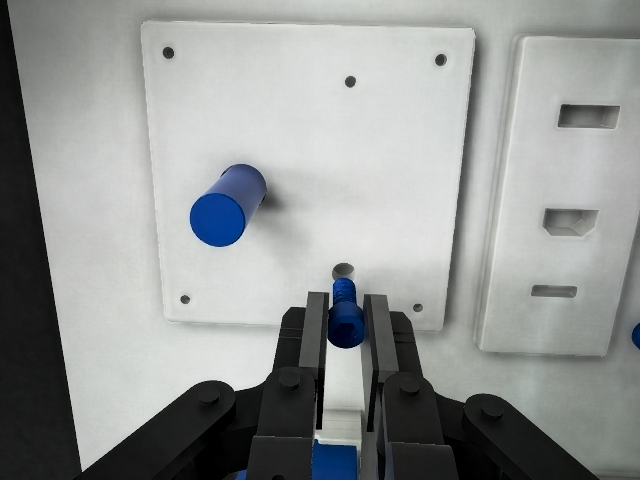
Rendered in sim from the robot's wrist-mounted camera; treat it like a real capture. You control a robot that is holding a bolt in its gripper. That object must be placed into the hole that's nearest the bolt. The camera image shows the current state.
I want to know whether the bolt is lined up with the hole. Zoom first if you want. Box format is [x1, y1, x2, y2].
[280, 220, 380, 320]
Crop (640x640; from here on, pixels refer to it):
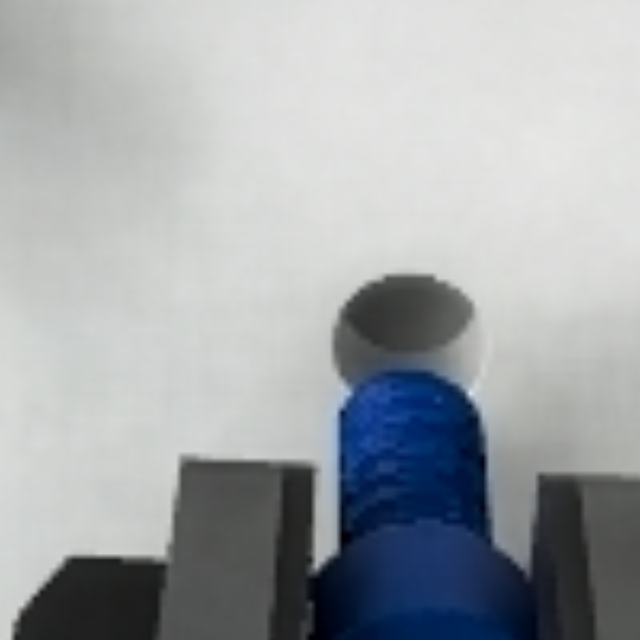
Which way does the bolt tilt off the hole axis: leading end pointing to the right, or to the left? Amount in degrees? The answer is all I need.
1 degree left
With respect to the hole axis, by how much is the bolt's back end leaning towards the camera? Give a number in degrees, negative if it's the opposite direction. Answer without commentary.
-5
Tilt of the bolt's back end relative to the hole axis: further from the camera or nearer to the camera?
further
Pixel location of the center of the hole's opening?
(409, 345)
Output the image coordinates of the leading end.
(410, 428)
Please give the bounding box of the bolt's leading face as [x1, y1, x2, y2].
[336, 363, 483, 492]
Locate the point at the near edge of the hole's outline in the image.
(408, 275)
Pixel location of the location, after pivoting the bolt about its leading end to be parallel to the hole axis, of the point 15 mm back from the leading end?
(412, 548)
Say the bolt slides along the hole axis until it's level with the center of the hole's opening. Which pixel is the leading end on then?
(408, 345)
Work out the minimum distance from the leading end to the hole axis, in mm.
0.1
